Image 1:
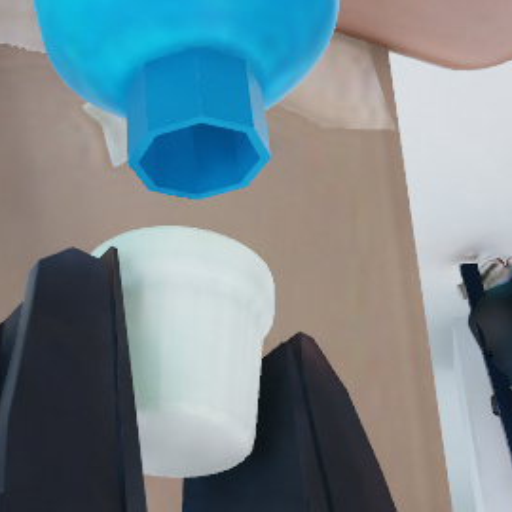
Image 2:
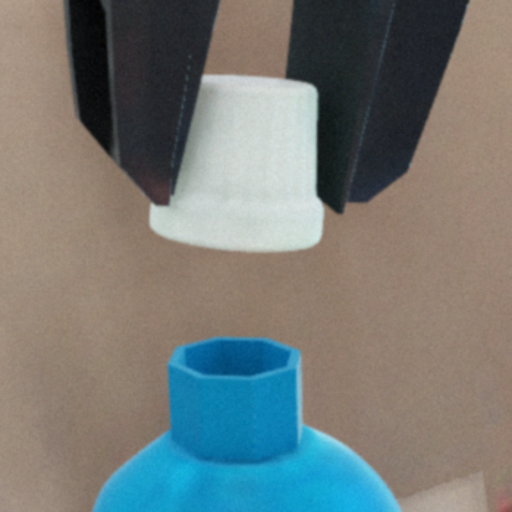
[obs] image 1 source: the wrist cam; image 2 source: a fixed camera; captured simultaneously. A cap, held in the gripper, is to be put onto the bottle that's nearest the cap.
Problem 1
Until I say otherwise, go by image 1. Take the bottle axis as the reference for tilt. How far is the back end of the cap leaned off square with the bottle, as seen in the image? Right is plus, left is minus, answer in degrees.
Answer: -6°
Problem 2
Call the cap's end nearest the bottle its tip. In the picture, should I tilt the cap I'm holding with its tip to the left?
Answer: Yes
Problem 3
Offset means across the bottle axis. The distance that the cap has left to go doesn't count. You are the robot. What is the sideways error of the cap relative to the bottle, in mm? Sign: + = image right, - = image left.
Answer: -4 mm
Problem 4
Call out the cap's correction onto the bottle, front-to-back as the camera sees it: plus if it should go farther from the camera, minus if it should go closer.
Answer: -2 mm
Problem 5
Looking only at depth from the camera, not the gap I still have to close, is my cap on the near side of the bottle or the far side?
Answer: It's on the far side.
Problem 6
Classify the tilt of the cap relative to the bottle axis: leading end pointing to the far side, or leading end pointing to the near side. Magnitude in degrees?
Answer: Far side, 5°
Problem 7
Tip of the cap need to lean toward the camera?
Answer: Yes
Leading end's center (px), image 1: (177, 279)
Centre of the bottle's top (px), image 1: (199, 160)
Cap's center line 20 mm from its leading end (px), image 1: (169, 417)
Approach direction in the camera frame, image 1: [-0.03, -0.82, 0.58]
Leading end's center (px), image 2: (233, 235)
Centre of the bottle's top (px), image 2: (234, 357)
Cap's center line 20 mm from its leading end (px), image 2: (244, 105)
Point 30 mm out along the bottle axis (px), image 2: (227, 166)
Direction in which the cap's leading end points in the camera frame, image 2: [-0.04, 0.98, 0.21]
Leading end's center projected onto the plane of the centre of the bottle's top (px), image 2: (237, 347)
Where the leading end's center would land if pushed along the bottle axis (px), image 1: (170, 168)
